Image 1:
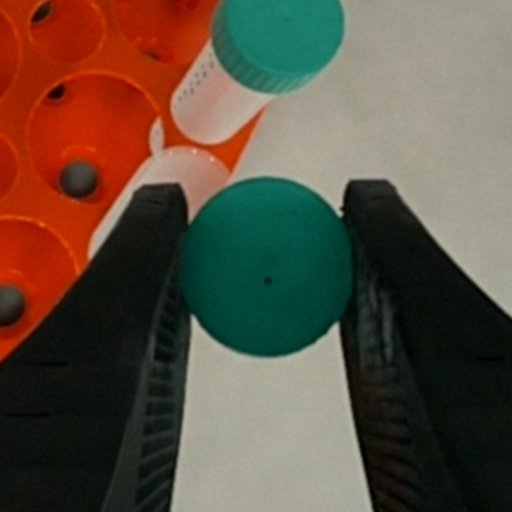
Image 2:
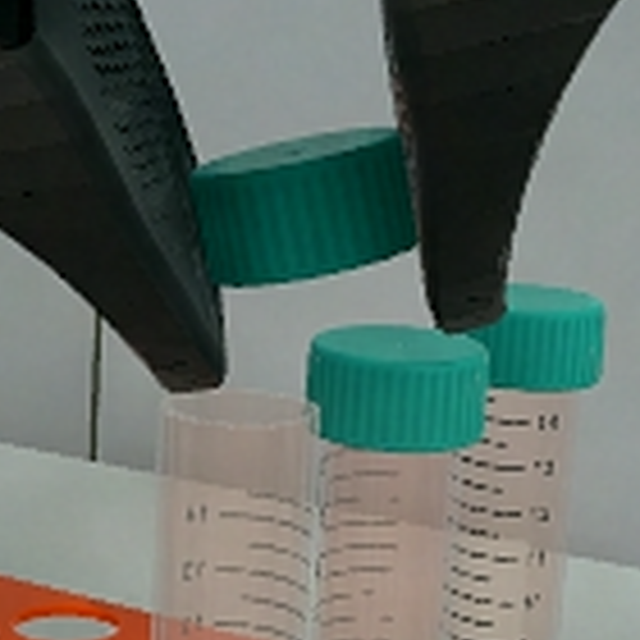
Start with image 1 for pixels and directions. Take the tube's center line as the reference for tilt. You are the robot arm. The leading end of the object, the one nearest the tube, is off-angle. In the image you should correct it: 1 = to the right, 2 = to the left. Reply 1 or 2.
2
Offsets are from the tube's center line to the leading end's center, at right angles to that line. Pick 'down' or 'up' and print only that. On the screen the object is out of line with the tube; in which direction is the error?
down
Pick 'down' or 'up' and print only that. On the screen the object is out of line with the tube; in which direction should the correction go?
up
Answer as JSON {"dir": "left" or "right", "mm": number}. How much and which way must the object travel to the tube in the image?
{"dir": "left", "mm": 7.7}
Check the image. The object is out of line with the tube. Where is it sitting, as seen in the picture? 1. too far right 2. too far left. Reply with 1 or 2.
1
